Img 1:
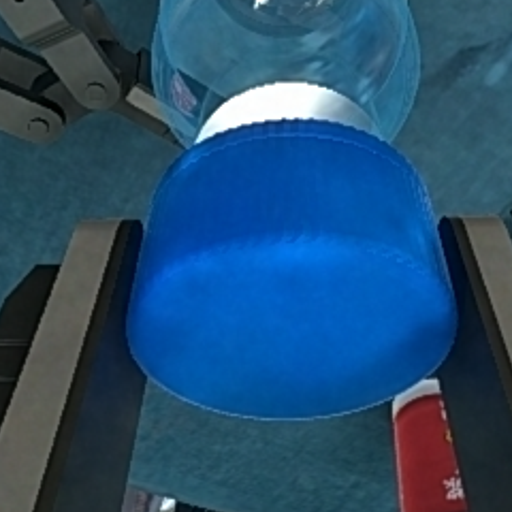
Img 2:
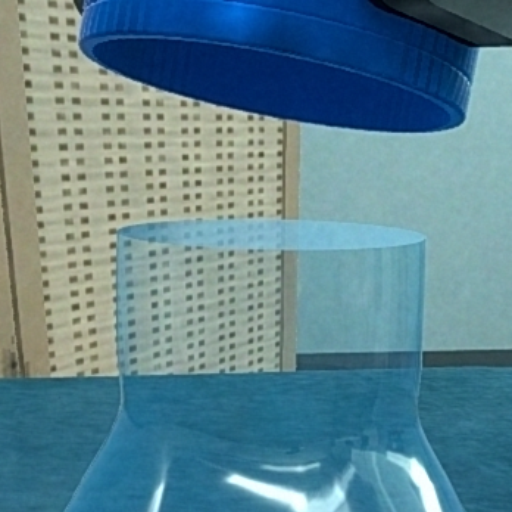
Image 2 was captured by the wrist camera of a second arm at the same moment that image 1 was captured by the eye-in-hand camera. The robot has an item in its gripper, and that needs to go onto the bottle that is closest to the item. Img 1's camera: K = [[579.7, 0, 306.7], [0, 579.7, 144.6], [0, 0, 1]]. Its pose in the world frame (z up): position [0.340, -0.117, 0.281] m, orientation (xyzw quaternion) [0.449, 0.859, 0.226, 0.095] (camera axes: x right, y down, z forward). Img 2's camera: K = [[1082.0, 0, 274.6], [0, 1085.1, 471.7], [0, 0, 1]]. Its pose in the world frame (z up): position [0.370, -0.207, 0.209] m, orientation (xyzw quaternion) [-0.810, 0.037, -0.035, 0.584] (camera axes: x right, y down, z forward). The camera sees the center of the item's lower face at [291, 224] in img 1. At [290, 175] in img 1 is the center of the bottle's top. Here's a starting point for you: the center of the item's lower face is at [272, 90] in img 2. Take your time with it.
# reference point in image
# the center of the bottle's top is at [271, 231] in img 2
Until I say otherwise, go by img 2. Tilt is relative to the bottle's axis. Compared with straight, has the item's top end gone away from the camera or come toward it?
Away

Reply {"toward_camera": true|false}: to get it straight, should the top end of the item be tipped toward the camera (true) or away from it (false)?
{"toward_camera": true}

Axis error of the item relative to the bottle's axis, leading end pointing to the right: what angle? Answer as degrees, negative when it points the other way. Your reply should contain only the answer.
-9

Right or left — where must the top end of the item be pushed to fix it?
It must be pushed to the left.
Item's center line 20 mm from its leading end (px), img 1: [294, 349]
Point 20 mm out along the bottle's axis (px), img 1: [292, 249]
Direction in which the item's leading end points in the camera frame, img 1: [-0.04, -0.65, 0.76]
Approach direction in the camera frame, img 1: [-0.04, -0.47, 0.88]
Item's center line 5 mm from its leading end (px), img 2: [281, 40]
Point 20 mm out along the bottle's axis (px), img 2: [274, 33]
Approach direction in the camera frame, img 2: [-0.01, 0.95, 0.32]
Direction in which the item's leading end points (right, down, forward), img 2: [-0.18, 0.97, 0.17]
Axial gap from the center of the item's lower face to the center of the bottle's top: 14.5 mm
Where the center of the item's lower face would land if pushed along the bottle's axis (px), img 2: [270, 231]
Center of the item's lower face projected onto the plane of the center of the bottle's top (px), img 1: [289, 173]
